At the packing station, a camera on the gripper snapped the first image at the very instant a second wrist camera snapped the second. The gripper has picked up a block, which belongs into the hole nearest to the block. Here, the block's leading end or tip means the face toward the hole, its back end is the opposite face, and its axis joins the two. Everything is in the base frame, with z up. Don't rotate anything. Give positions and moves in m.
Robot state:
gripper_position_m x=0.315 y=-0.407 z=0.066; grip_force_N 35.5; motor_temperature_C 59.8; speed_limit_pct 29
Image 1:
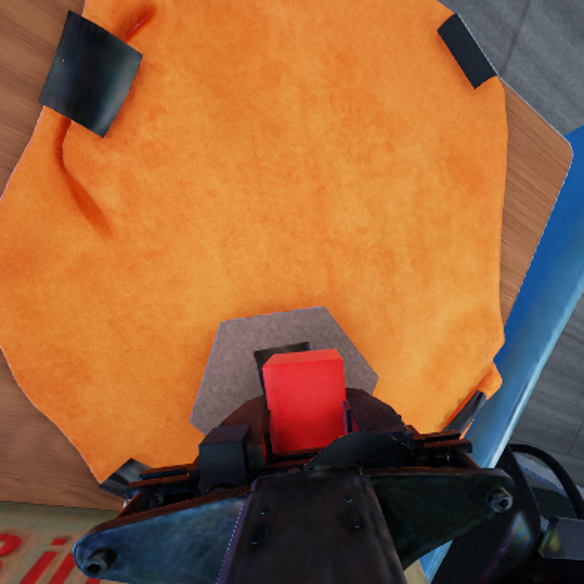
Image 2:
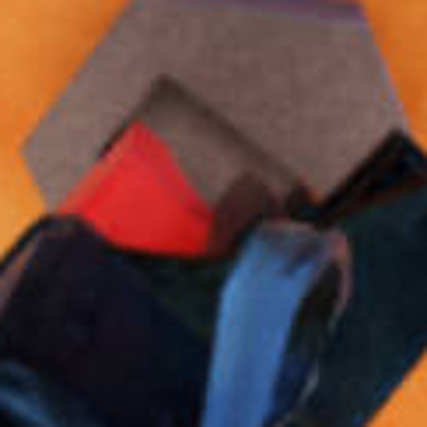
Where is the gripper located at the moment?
x=0.315 y=-0.407 z=0.066
